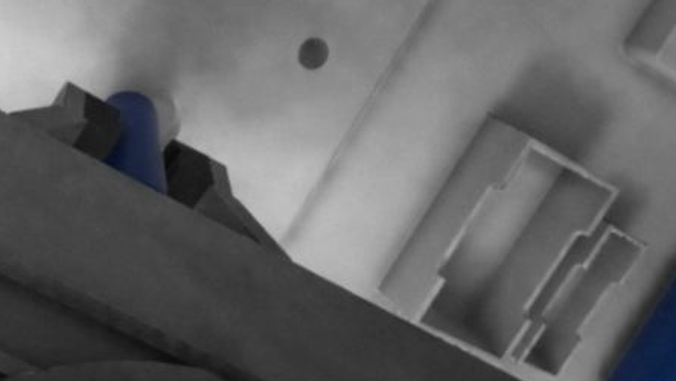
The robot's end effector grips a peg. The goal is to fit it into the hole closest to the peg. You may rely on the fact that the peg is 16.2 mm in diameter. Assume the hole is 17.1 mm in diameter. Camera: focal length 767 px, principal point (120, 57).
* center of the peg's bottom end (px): (127, 118)
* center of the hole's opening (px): (151, 122)
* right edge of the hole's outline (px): (182, 120)
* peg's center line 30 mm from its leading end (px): (129, 171)
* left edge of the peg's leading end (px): (97, 117)
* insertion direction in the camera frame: [-0.19, -0.25, 0.95]
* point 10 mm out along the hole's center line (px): (160, 134)
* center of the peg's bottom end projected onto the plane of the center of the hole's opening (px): (126, 115)
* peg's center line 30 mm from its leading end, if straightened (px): (153, 160)
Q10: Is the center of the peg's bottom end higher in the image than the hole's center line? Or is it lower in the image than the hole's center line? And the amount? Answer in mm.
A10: higher, 2.3 mm
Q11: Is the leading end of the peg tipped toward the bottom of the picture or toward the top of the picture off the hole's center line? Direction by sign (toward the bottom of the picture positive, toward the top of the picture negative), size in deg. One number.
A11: -5
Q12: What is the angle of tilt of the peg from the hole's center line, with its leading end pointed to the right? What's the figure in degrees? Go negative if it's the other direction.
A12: +11
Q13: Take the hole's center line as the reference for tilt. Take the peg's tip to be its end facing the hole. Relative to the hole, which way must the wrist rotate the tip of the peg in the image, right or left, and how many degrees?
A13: Left, 11 degrees
